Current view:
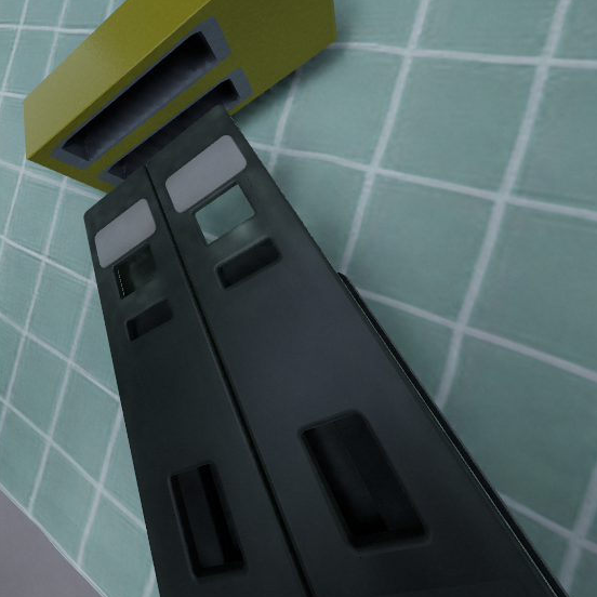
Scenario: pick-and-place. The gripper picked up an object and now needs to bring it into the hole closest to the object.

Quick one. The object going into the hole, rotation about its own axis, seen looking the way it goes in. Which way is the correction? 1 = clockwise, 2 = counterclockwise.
1

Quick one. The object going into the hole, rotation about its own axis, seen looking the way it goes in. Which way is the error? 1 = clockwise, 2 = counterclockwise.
2

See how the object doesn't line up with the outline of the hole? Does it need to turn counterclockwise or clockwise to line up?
clockwise

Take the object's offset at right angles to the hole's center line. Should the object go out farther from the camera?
No

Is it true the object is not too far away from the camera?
No

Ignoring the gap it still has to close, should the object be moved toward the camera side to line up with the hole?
Yes
